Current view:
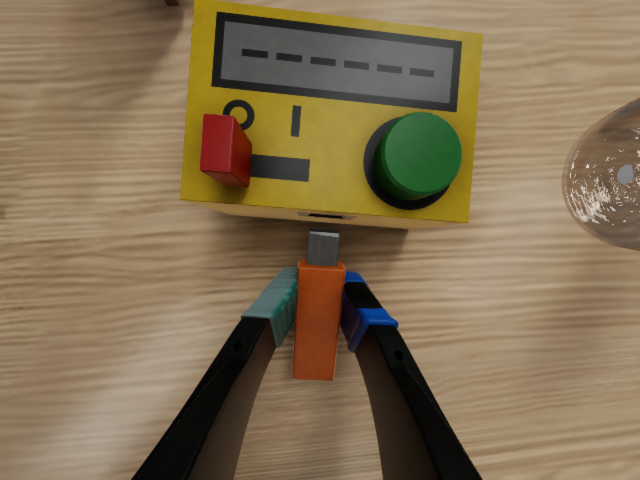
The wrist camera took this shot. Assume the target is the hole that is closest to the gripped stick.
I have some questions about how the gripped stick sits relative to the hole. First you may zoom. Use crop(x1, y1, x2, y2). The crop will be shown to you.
crop(250, 190, 420, 360)
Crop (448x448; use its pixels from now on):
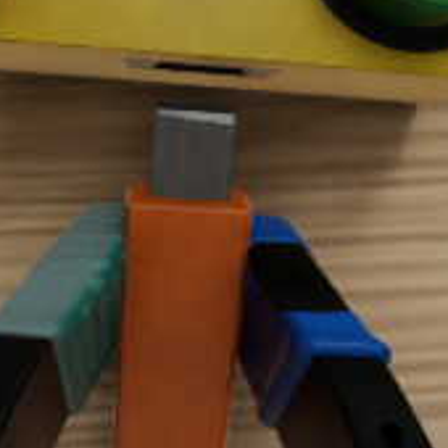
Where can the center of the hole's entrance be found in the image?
(200, 68)
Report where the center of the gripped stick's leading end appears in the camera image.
(195, 107)
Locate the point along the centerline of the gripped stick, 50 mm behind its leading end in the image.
(173, 383)
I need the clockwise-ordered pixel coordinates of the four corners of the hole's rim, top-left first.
(154, 62), (248, 69), (241, 74), (154, 68)
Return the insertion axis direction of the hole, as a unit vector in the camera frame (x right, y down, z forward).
[0.07, -1.00, 0.00]
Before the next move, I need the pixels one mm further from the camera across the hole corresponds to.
0.7
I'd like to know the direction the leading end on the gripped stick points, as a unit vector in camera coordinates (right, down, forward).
[0.07, -0.96, -0.25]
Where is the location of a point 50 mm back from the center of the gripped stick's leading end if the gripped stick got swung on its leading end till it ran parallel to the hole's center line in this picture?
(171, 431)
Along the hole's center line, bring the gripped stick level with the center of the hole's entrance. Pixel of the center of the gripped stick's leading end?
(198, 65)
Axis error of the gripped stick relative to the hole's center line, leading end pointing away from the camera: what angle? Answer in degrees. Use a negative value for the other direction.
-14
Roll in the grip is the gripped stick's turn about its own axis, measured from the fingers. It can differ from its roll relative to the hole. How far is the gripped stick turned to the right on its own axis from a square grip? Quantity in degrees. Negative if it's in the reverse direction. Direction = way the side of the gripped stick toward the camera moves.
0
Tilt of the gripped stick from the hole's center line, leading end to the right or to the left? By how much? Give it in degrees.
0 degrees
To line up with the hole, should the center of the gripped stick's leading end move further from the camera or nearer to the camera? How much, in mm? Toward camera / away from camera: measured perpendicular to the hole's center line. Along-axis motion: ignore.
Hard to tell from this view: somewhere between 1 mm further and 16 mm further. I'd look again from closer, or from another side.
